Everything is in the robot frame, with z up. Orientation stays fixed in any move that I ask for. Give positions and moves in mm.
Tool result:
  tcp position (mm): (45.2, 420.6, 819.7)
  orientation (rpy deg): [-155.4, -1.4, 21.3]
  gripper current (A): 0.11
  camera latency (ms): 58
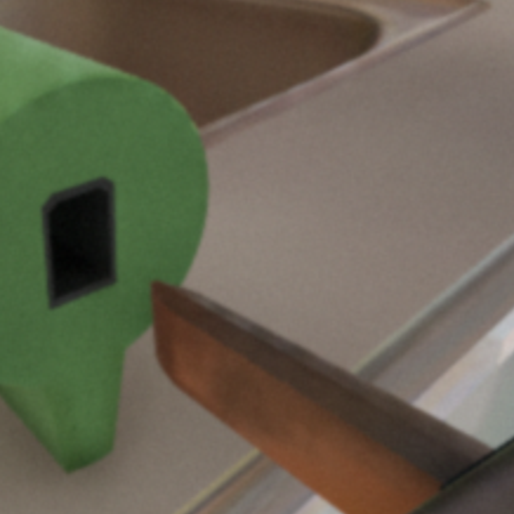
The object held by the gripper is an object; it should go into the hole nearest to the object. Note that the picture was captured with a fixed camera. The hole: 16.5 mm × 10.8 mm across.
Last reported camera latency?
58 ms
